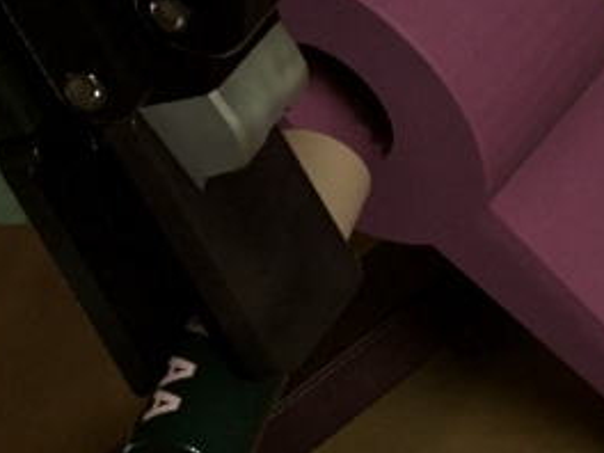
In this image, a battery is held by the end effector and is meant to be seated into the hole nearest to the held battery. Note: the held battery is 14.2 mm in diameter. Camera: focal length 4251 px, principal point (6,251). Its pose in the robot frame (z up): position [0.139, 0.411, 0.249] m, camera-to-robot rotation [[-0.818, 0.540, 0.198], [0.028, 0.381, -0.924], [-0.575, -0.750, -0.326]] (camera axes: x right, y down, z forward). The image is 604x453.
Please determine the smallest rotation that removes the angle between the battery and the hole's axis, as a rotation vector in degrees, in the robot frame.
[7, -8, -10]

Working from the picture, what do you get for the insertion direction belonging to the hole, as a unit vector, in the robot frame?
[-0.77, -0.64, 0.00]

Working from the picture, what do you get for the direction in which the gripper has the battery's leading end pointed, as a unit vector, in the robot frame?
[-0.62, -0.76, 0.19]

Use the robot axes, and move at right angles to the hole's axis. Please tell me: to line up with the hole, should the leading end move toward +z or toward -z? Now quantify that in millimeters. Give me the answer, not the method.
4 mm +z

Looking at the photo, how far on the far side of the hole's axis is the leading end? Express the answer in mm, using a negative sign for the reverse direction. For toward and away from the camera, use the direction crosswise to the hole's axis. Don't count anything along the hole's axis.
1

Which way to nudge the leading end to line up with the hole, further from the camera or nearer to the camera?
nearer

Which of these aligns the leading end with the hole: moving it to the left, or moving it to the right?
left

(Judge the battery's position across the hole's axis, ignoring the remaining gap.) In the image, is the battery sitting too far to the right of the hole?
Yes

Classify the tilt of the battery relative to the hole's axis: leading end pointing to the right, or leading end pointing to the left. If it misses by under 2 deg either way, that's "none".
left

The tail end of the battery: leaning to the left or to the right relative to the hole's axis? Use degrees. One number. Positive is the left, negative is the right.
-14
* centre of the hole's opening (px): (327,103)
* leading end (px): (321,155)
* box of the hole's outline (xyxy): [263, 41, 393, 163]
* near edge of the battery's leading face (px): (342,130)
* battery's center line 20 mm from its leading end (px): (265,281)
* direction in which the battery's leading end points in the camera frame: [0.38, -0.77, 0.52]
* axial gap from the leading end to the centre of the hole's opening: 6 mm
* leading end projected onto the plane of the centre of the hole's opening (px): (348,125)
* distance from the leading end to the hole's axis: 4 mm
